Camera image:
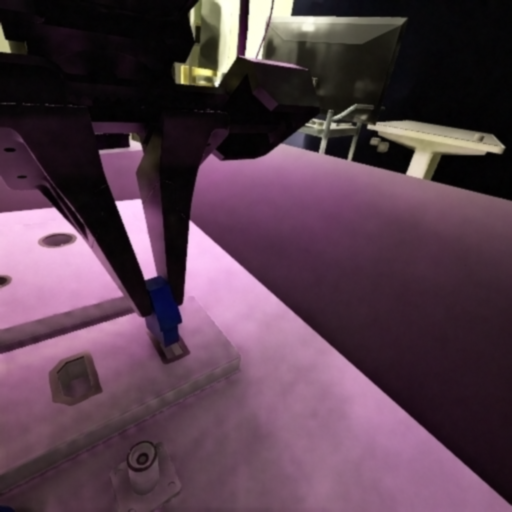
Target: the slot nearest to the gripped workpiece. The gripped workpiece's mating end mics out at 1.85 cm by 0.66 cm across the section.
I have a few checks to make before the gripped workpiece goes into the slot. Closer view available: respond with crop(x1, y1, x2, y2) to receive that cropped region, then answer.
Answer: crop(100, 250, 240, 390)
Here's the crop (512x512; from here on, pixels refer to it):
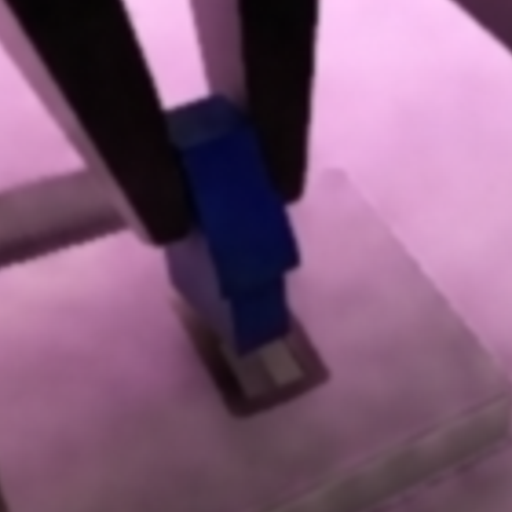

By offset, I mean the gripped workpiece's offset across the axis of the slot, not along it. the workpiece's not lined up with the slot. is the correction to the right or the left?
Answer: to the right

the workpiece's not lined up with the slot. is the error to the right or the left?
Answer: to the left

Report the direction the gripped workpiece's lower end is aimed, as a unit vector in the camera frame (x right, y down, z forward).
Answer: [-0.01, 0.92, 0.40]

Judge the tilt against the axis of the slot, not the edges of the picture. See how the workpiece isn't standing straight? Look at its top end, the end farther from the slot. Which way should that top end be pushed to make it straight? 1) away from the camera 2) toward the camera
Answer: 2

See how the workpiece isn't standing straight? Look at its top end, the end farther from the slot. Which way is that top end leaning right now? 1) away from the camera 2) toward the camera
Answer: 1

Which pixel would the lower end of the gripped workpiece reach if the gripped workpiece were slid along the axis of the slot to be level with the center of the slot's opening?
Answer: [230, 341]

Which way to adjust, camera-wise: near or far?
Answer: Far.

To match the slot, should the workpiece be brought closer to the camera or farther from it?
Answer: Farther

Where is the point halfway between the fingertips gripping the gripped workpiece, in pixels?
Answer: [231, 219]

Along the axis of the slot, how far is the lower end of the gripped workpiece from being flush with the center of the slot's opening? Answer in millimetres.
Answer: 5.7 mm

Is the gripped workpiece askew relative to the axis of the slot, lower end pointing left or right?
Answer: right

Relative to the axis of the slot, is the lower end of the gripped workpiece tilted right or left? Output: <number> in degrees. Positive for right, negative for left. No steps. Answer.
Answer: 5

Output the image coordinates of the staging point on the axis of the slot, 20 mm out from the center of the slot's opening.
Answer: [242, 209]

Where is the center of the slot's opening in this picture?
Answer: [246, 333]

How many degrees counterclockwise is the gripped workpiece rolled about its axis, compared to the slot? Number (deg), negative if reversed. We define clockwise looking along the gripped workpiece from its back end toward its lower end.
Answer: 6

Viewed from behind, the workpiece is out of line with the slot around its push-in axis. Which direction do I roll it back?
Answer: Clockwise

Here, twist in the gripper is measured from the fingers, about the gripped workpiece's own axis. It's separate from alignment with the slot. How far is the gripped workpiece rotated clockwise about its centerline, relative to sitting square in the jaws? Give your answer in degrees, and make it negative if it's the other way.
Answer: -7

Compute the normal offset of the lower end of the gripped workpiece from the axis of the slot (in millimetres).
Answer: 2.2
